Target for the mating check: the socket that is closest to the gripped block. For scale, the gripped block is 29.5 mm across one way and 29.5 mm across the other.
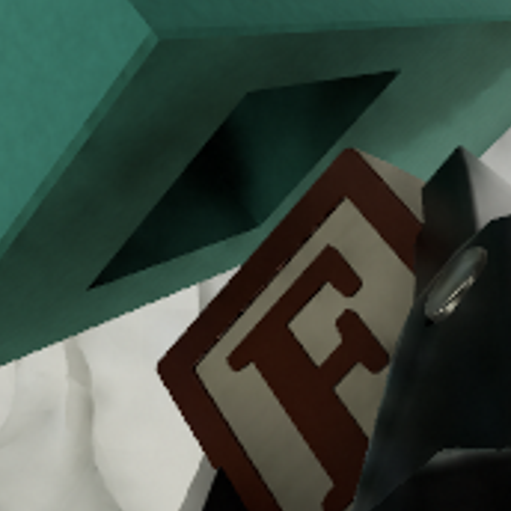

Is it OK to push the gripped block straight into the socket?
Not yet. Tilt the gripped block's rear end 19° further from the camera, pivoting on its leading end. Turn it 15° anticlockwise, as seen from its rear end. Move the gripped block 1 mm to the right. Then slide it straight in.
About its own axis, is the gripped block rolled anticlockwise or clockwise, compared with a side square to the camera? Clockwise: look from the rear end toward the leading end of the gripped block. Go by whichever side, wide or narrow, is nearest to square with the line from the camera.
Anticlockwise
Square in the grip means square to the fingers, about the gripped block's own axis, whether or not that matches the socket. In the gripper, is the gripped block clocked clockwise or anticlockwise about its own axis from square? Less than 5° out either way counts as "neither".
neither
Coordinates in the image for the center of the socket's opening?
[254, 172]
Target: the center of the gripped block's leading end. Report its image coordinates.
[330, 276]
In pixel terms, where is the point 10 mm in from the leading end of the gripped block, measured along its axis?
[384, 345]
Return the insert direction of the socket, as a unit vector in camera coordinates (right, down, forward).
[-0.63, -0.74, 0.22]
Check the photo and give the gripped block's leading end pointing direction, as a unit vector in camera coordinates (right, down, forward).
[-0.59, -0.62, 0.52]
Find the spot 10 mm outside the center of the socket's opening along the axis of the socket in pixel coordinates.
[309, 241]
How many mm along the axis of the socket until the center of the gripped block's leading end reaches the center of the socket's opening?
14 mm
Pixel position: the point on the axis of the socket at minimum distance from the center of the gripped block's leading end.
[334, 273]
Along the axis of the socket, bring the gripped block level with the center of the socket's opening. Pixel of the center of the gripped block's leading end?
[250, 176]
